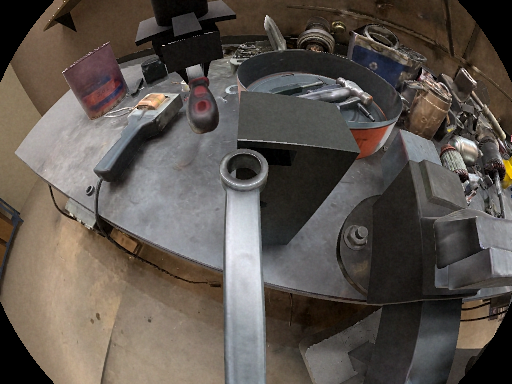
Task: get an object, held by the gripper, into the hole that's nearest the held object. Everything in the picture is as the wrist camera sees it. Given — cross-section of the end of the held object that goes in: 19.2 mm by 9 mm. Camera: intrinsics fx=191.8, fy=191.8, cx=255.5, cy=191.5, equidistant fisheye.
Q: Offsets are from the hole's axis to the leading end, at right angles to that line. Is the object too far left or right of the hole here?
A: left
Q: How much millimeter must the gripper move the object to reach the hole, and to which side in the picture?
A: 12.1 mm to the right
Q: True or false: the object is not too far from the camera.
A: True
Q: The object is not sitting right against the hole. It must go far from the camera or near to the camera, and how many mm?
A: Far from the camera, by 3.2 mm.
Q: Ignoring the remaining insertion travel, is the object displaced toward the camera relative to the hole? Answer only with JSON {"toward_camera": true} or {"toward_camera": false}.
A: {"toward_camera": true}
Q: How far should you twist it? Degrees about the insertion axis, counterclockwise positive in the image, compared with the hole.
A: -3.1
